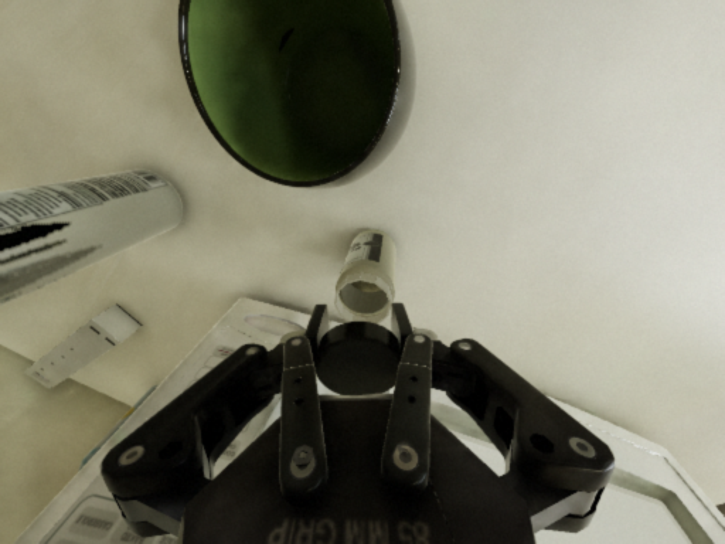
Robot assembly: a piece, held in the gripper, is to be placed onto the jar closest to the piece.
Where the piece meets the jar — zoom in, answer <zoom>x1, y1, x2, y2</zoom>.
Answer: <zoom>300, 270, 460, 430</zoom>
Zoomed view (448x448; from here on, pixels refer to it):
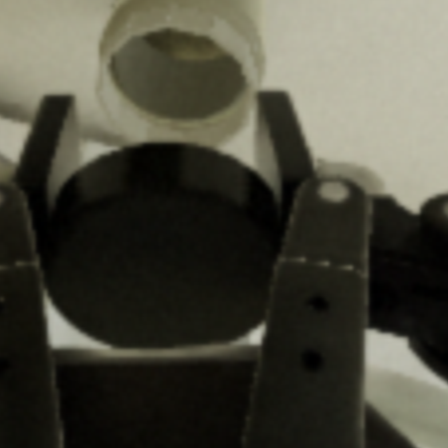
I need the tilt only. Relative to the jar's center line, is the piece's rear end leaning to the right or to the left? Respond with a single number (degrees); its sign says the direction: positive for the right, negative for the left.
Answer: 7
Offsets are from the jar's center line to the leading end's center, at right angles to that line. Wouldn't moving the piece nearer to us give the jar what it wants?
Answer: Yes
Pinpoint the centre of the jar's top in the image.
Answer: [174, 93]
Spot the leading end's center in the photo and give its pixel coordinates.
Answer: [166, 229]
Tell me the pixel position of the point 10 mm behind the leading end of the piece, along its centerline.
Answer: [165, 272]
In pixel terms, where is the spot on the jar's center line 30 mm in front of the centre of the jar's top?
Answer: [157, 180]
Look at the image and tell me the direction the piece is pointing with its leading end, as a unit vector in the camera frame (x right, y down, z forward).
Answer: [0.00, -0.51, 0.86]
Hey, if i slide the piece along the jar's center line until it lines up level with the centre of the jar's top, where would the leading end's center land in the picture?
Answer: [187, 103]
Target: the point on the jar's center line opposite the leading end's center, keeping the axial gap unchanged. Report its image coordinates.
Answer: [149, 218]
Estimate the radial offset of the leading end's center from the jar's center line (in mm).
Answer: 4.1
